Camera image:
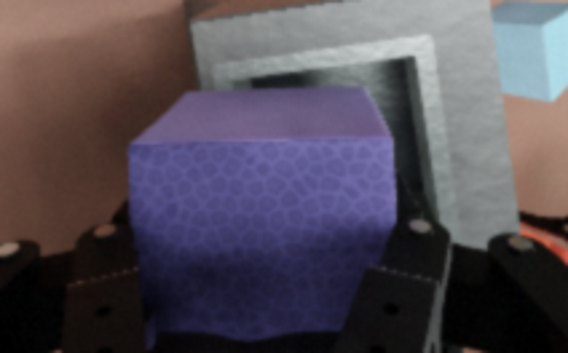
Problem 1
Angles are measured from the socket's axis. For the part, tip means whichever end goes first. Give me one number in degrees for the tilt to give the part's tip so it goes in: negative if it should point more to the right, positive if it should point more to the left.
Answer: -2.3°

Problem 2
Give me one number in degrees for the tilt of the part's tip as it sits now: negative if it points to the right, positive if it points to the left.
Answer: +2.3°

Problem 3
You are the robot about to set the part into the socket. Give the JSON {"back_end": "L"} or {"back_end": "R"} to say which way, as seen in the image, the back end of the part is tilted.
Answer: {"back_end": "R"}

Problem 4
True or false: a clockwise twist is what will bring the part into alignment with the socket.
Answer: False

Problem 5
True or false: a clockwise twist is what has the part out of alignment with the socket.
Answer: True

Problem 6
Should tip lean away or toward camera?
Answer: toward

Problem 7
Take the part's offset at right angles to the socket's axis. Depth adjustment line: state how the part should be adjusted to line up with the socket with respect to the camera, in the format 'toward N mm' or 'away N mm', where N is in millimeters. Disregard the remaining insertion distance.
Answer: toward 8 mm

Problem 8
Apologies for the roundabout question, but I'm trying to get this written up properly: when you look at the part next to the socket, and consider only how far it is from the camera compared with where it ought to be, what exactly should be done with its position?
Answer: Move it closer to the camera

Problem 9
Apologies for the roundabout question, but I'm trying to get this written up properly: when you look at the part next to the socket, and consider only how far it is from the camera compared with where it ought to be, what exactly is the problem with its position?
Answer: It's too far from the camera

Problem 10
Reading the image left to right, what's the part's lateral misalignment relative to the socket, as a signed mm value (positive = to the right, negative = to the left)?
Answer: -19 mm
